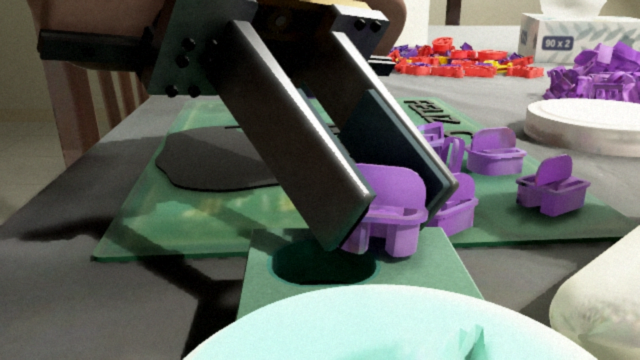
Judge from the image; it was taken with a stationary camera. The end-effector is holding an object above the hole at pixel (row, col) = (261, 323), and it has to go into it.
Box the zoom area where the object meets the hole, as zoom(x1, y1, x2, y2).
zoom(280, 20, 620, 360)
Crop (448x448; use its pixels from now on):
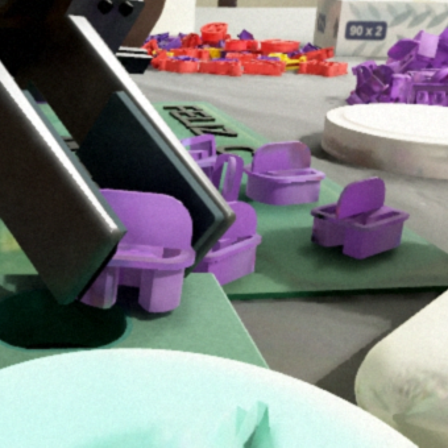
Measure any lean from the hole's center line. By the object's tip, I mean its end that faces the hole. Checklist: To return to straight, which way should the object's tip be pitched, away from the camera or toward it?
The tip should be pitched 5.4° away from the camera.
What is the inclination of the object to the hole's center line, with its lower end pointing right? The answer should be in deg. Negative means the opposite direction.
-4.8
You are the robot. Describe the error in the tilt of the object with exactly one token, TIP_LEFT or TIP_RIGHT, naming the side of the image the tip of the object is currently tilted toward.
TIP_LEFT
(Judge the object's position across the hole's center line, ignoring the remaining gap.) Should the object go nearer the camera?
Yes
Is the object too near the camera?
No
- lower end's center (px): (123, 292)
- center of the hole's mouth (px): (57, 318)
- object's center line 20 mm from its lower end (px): (133, 206)
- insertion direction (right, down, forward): [-0.01, 0.95, 0.33]
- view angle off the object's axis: 70.6°
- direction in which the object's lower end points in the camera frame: [-0.09, 0.97, 0.24]
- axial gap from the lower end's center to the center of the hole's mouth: 2 mm
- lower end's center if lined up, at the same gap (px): (57, 310)
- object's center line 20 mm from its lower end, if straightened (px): (126, 207)
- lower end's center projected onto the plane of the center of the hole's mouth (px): (122, 299)
